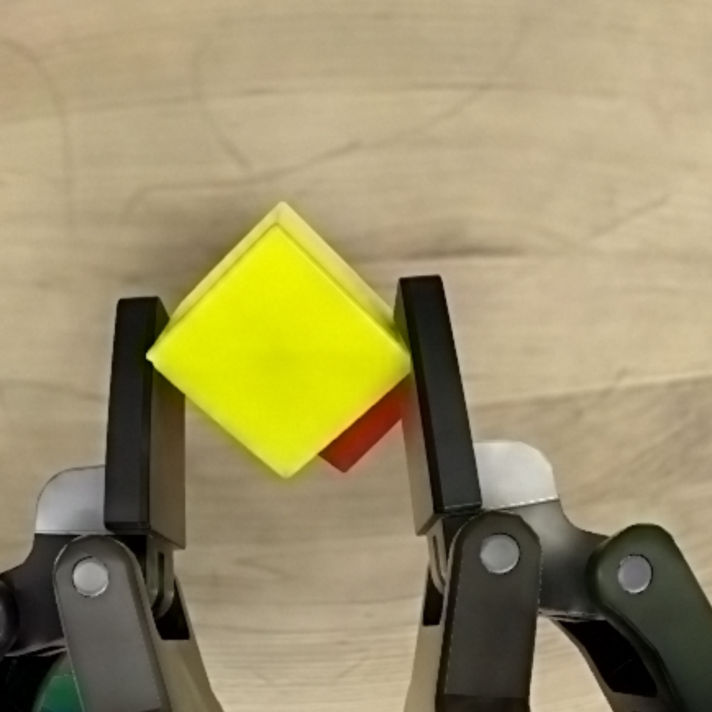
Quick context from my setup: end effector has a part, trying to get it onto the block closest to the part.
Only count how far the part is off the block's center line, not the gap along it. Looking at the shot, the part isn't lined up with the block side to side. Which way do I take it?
Right
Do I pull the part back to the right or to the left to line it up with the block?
right
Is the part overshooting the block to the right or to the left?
left
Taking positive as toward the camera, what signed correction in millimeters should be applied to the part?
-21.4 mm
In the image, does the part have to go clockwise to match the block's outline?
No.
